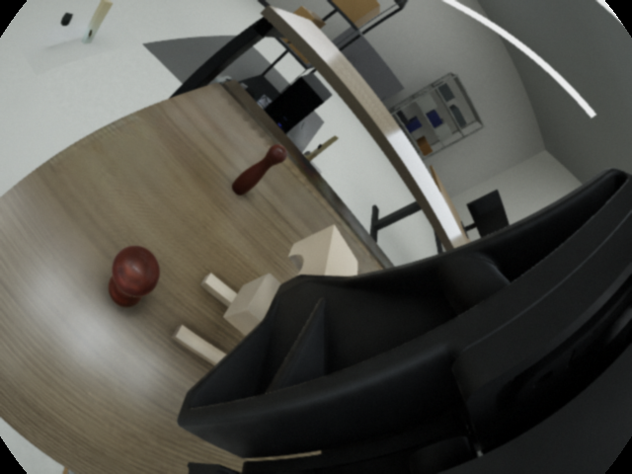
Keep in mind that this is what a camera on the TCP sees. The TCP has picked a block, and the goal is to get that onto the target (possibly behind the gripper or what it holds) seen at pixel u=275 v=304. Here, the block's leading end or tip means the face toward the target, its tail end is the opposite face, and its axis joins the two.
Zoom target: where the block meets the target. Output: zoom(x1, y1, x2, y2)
zoom(180, 200, 380, 400)
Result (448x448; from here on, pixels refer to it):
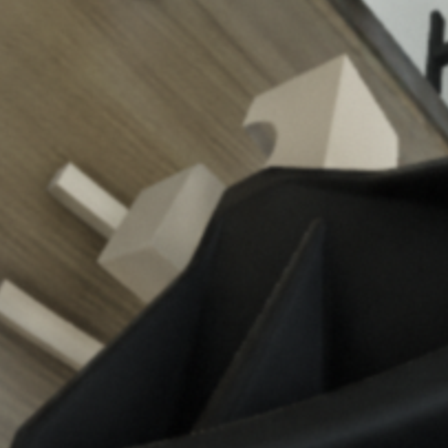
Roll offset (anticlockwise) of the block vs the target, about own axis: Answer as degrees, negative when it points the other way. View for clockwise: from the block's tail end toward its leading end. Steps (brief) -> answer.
Across its leading end, its midline runs from (224, 167) to (292, 249)
Matched to the target, that would run from (224, 168) to (292, 249)
So it's rolled about 1° clockwise
Answer: -1
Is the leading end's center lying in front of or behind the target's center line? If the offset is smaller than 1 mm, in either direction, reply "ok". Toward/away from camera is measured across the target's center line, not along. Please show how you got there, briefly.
Leading end at (259, 211), target at (213, 233)
Gap along the axis ≈ 21.0 mm
Pushed straight on, it lands at (205, 229)
Its miss has a component of 6.4 px toward the viewer
Scale that way ≈ 2.82 px/mm
Offset = 6.4 / 2.82 = 2.3 mm
Answer: In front
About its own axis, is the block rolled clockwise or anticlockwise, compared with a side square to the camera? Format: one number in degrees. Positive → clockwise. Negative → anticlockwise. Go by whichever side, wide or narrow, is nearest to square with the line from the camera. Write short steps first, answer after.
Across its leading end, its midline runs from (224, 167) to (292, 249)
Square to the camera, that would run from (238, 154) to (281, 267)
So it's rolled about 34° anticlockwise
Answer: -34
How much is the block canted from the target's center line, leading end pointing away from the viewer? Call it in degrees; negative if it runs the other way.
-12
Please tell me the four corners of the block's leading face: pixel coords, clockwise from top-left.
(253, 97), (309, 173), (269, 351), (183, 267)
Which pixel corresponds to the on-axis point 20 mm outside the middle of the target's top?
(265, 215)
